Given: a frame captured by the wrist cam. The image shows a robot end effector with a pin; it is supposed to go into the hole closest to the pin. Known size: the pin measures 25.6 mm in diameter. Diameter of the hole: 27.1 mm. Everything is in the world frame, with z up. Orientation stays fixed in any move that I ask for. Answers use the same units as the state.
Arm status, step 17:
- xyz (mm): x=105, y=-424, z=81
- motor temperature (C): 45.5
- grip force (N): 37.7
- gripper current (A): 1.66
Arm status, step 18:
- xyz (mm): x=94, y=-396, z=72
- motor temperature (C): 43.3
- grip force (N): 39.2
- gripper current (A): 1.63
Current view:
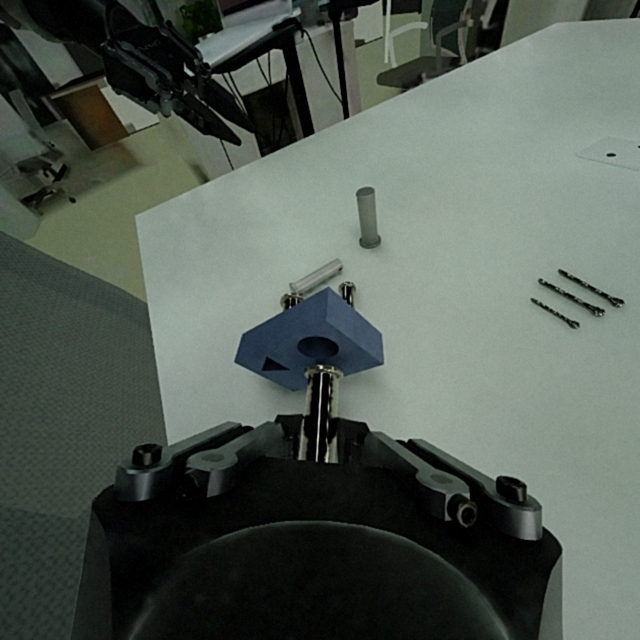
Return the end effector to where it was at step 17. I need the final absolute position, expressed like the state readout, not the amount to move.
x=105, y=-424, z=81
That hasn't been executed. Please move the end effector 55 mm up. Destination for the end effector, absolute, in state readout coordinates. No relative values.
x=94, y=-396, z=127
